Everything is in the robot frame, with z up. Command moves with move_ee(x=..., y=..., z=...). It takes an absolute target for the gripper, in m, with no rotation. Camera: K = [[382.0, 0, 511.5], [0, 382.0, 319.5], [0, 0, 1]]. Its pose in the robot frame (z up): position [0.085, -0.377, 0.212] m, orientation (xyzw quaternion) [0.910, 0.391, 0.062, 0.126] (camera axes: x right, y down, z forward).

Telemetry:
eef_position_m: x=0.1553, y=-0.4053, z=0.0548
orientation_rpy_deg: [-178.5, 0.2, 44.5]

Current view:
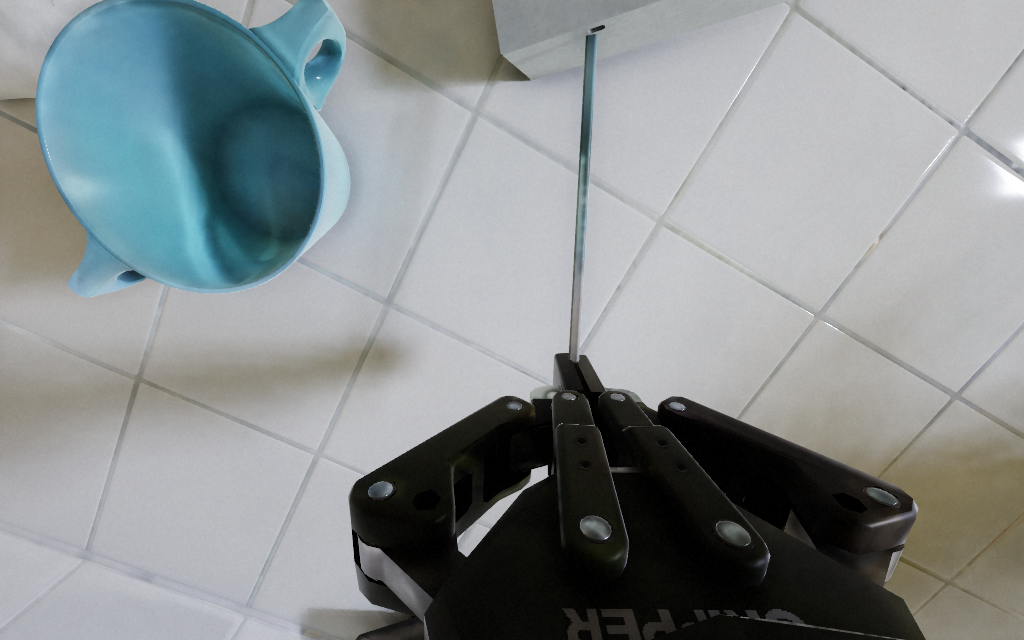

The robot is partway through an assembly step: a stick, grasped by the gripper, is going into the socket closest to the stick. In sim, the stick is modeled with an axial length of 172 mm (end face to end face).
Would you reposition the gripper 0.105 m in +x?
move_ee(x=0.2603, y=-0.4053, z=0.0548)
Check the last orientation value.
[-178.5, 0.2, 44.5]
